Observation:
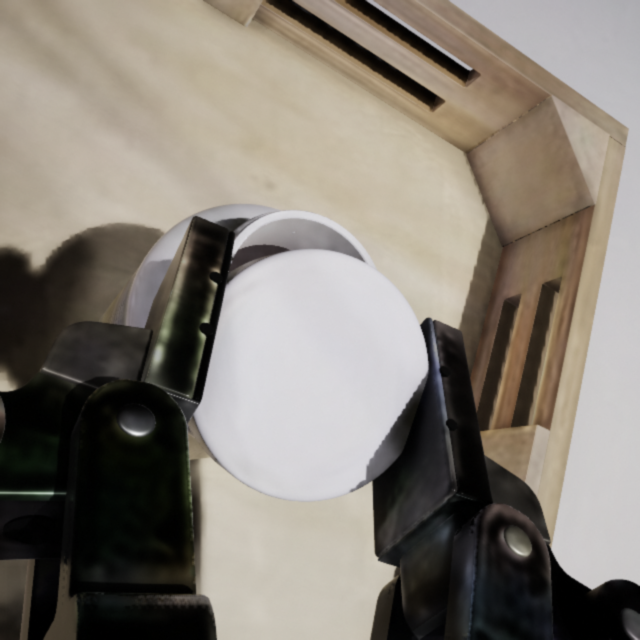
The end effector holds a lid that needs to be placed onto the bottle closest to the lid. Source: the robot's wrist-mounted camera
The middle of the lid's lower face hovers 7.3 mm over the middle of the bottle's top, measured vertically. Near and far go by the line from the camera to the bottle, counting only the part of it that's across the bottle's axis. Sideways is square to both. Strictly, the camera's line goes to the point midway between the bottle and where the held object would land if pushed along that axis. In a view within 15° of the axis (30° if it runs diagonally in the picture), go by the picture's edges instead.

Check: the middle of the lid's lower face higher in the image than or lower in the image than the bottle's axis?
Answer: Lower
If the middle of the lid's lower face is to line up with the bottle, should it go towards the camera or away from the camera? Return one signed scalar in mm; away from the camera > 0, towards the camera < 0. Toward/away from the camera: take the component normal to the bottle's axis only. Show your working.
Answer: Leading end at [295, 370], bottle at [307, 296]
Gap along the axis ≈ 7.3 mm
Pushed straight on, it lands at [279, 376]
Its miss has a component of 59.9 px towards the camera
Scale that way ≈ 4.89 px/mm
Offset = 59.9 / 4.89 = 12.2 mm
Final answer: +12.2
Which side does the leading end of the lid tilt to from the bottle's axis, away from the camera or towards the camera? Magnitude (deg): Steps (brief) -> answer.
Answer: Leading end at [295, 370]
10 mm back along its center line: [313, 374]
If it were straight, that would be at [320, 361]
The difference has a component of 11.2 px towards the camera
At about 5.69 px/mm, that's 11.2 / 5.69 = 2.0 mm
Its tail end leans asin(2.0 / 10) = 12° that way, so its leading end points away from the camera
Final answer: Away, 12 degrees
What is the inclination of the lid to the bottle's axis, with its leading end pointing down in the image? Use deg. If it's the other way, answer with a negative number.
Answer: -8
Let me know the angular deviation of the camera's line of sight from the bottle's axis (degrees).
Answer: 28 degrees
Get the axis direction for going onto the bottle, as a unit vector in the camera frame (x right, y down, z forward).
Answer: [-0.43, 0.21, 0.88]
